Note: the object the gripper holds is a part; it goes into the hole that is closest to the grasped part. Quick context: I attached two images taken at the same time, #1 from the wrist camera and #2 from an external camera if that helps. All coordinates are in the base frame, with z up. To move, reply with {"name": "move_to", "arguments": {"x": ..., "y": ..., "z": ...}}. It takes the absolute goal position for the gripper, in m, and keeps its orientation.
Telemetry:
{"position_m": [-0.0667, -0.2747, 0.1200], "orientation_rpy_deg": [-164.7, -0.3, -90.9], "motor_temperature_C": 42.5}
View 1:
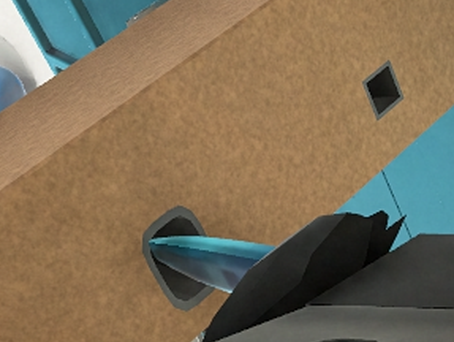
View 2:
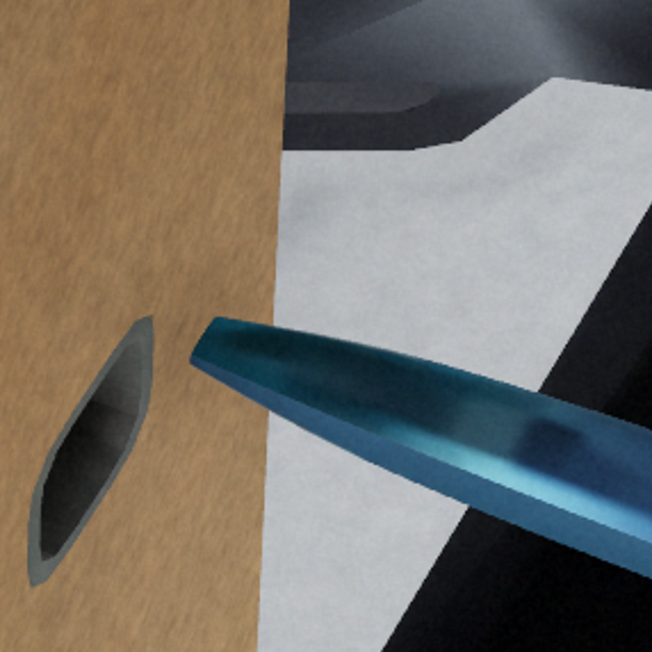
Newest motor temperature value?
42.5 C
